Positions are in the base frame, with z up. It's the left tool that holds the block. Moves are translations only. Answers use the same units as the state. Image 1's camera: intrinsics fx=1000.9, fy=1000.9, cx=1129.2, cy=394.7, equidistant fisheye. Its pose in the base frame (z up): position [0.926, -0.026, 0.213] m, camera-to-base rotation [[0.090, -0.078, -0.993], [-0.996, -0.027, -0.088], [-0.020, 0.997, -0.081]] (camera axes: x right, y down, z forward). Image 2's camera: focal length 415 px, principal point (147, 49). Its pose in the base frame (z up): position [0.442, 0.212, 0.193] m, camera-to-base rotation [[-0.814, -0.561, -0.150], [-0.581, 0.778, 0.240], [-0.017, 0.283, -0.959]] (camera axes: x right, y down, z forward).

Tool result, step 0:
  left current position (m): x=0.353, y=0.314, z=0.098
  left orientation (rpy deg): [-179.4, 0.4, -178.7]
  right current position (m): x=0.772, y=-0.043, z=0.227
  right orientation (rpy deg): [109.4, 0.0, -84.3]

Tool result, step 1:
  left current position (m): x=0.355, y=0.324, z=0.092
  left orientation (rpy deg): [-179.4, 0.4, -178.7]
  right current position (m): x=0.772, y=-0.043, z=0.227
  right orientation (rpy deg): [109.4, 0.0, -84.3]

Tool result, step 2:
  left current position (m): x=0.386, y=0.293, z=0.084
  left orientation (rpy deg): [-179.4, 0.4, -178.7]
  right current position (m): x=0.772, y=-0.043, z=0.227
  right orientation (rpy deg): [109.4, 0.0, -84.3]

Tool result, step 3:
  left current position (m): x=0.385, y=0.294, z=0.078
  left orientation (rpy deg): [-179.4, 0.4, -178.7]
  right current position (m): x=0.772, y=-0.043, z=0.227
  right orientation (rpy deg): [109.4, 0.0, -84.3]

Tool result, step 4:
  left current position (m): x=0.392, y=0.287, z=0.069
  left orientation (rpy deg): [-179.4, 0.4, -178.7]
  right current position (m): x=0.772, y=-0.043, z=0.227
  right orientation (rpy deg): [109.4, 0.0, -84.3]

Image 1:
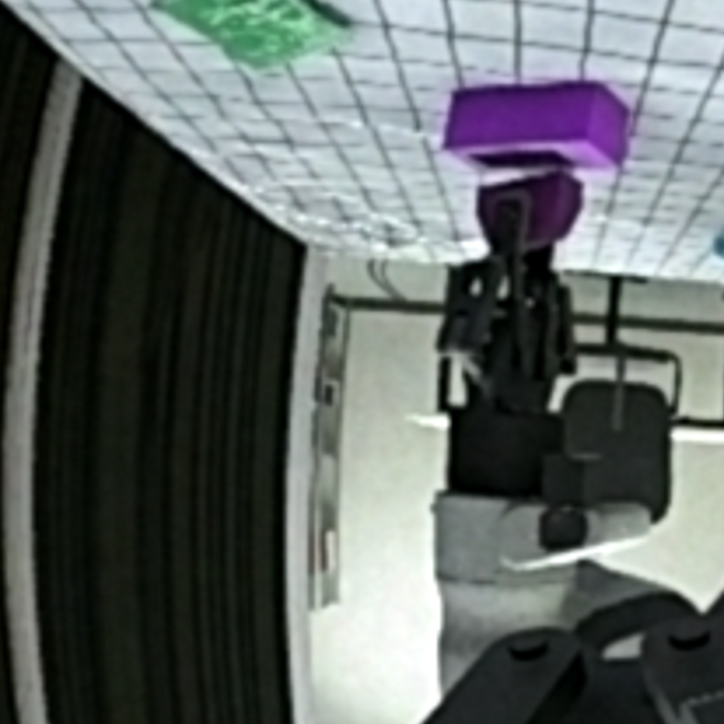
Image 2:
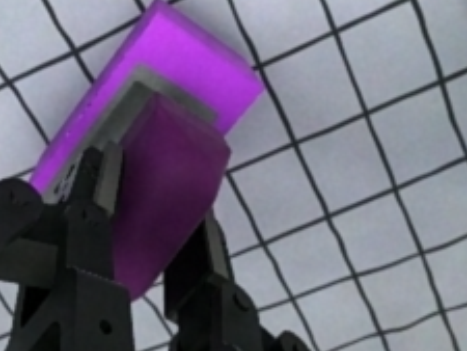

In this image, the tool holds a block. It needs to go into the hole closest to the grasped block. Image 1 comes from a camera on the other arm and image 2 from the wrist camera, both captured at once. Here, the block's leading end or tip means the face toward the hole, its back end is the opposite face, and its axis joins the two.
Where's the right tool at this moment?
x=0.772, y=-0.043, z=0.227
